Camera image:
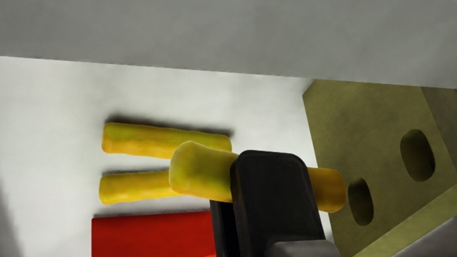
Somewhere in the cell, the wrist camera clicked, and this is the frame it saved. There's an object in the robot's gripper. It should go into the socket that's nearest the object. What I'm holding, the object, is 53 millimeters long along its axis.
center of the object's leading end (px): [339, 191]
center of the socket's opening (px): [360, 201]
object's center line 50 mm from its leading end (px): [186, 165]
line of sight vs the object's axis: 54 deg
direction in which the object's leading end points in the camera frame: [0.82, 0.25, 0.51]
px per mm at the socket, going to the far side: 1.8
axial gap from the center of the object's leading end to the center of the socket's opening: 11.0 mm
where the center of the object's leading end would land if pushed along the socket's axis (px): [367, 193]
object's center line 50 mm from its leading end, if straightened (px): [183, 177]
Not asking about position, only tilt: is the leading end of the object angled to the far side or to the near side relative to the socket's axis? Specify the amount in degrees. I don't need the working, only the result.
far side, 1 deg
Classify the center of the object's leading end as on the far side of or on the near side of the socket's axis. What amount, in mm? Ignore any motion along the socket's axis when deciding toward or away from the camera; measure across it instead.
near side, 3.5 mm
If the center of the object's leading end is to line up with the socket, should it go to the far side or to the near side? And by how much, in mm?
far side, 3.5 mm
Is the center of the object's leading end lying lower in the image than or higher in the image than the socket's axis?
higher
